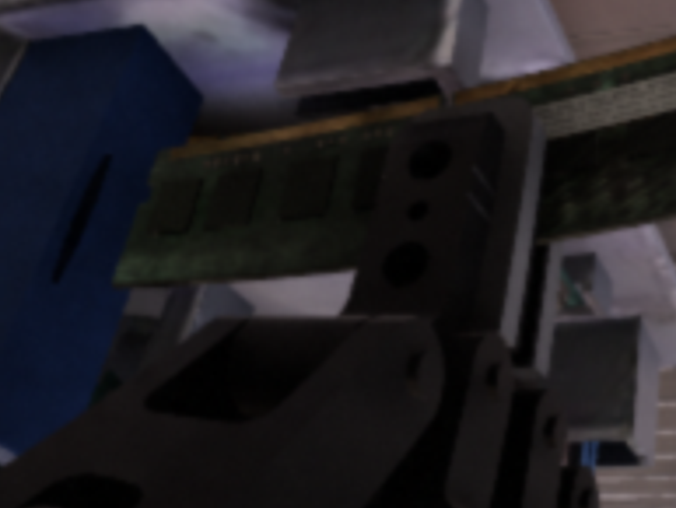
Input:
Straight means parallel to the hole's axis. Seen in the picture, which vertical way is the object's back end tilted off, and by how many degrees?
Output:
Up, 4.6°
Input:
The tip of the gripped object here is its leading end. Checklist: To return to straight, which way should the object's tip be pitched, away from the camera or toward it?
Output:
The tip should be pitched 1.7° toward the camera.
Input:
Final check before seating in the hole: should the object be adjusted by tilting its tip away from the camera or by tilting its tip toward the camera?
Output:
It should be adjusted by tilting its tip 1.7° toward the camera.
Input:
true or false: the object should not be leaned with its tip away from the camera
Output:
true
